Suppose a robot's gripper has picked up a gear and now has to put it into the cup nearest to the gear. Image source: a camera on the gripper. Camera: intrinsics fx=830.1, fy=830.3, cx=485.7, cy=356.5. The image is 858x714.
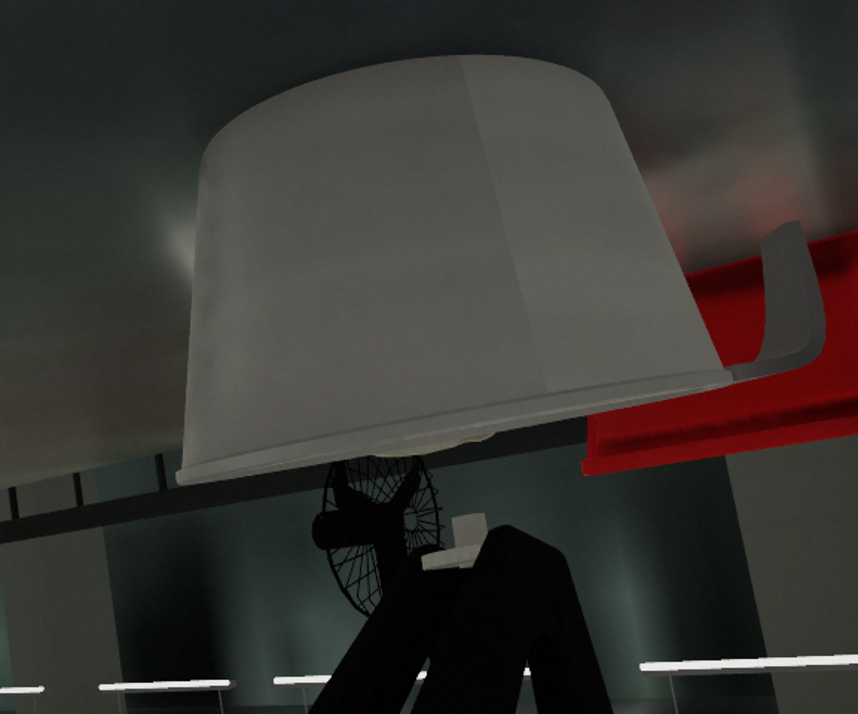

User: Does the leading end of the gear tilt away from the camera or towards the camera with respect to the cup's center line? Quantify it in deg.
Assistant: 10.4° away
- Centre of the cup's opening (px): (460, 435)
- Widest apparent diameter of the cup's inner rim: 525 px
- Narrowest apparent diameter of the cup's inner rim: 11 px
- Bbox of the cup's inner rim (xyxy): [197, 387, 714, 482]
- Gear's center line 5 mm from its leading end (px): (472, 548)
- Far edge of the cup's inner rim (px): (460, 438)
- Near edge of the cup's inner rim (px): (460, 429)
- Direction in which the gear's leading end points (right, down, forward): [-0.15, -0.95, 0.28]
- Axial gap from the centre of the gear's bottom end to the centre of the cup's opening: 12.7 mm
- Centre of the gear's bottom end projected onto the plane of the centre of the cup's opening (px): (453, 435)
